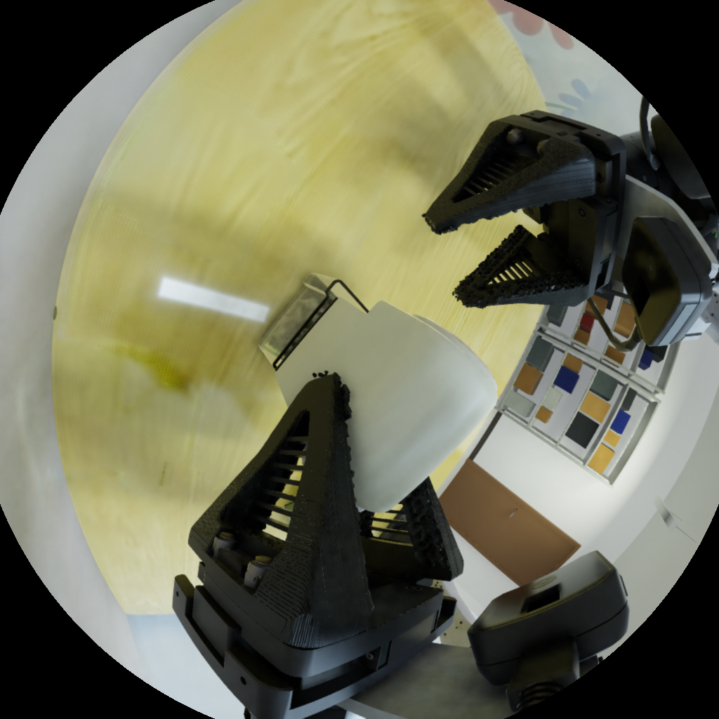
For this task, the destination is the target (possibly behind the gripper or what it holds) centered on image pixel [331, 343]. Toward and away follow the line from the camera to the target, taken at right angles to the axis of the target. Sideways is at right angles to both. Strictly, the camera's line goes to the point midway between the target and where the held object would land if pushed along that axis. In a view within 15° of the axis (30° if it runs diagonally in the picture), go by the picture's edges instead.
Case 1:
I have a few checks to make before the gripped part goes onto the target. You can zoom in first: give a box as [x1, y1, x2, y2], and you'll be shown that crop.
[200, 210, 490, 500]
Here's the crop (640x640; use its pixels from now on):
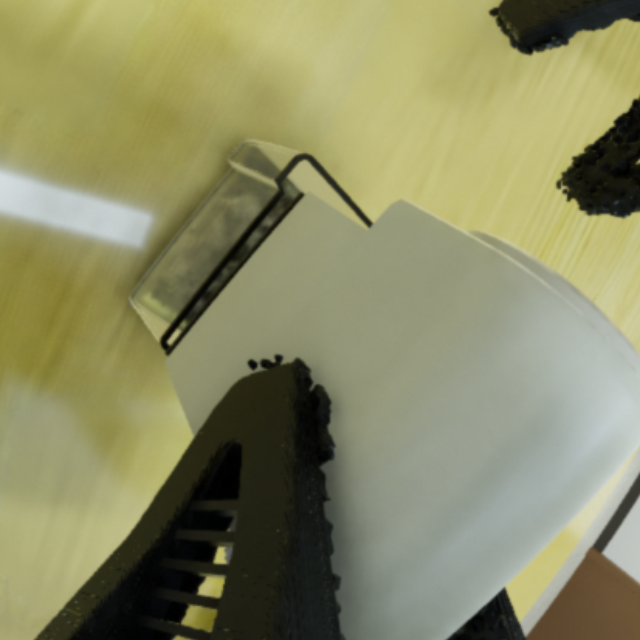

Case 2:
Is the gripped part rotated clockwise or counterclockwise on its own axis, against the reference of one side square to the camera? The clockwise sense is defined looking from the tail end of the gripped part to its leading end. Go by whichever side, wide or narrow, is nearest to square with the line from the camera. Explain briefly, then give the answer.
Across its leading end, its midline runs from (238, 401) to (369, 250)
Square to the camera, that would run from (226, 393) to (379, 262)
So it's rolled about 10° counterclockwise
Answer: counterclockwise

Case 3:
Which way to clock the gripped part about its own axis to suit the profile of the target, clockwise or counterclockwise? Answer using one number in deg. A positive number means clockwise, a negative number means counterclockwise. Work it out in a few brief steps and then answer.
Across its leading end, its midline runs from (238, 401) to (369, 250)
Matched to the target, that would run from (236, 400) to (371, 252)
So it's rolled about 1° counterclockwise
Answer: +1

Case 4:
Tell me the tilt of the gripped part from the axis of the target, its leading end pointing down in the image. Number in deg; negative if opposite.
-5

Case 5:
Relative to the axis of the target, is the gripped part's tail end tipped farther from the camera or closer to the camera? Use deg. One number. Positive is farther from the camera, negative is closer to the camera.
-6

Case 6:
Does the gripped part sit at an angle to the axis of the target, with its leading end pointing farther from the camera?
yes
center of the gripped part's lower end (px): (302, 327)
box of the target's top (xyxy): [148, 146, 405, 417]
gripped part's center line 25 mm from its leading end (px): (349, 381)
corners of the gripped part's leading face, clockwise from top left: (303, 187), (423, 302), (302, 438), (161, 356)
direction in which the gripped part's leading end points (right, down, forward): [-0.45, -0.45, 0.77]
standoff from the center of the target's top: 8.8 mm
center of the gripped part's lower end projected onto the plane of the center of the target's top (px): (284, 312)
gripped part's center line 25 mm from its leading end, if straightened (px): (363, 378)
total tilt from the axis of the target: 8°
